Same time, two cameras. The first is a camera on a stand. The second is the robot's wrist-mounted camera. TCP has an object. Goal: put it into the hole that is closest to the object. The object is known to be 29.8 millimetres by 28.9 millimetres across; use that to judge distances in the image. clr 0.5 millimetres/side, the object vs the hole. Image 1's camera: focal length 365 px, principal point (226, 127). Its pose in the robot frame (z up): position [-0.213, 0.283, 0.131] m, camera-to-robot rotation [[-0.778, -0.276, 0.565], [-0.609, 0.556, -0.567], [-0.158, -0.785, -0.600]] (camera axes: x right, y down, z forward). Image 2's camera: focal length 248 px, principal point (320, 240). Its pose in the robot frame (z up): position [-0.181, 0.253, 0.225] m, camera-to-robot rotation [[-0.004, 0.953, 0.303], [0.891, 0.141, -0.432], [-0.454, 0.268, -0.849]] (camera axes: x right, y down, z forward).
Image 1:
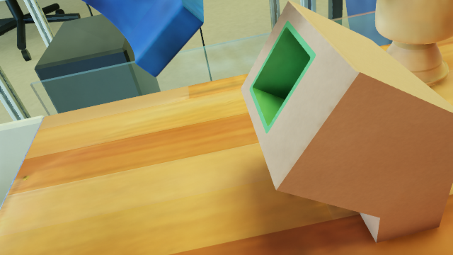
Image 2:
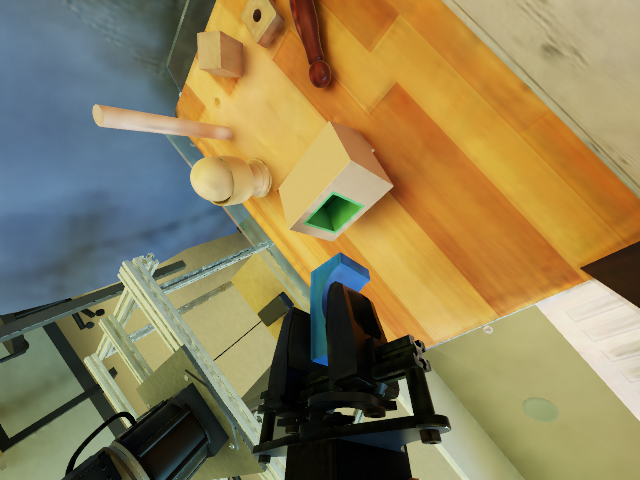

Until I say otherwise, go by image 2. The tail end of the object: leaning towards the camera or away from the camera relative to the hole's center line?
towards
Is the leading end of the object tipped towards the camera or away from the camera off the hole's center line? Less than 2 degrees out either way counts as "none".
away
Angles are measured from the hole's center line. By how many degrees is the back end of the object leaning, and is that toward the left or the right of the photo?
11°, toward the left.
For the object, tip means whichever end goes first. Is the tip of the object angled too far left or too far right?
Too far right
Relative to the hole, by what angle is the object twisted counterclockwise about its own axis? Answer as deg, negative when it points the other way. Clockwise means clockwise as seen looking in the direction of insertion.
-4
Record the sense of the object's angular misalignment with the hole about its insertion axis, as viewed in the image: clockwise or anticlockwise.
clockwise
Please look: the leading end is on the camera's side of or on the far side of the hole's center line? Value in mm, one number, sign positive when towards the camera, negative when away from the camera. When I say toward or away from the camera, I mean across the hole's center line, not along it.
-14.7
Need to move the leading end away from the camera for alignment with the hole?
no
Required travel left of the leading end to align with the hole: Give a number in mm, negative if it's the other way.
-10.5
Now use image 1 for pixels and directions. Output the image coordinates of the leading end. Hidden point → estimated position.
(180, 36)
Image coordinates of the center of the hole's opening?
(277, 74)
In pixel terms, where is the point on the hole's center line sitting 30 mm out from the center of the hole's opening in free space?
(206, 46)
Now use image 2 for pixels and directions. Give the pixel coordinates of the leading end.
(339, 270)
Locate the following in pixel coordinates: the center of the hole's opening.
(334, 214)
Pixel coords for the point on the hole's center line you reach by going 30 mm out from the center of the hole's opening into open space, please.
(347, 247)
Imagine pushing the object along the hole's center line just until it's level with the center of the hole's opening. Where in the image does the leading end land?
(325, 230)
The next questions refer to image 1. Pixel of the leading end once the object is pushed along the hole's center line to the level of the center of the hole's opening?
(261, 67)
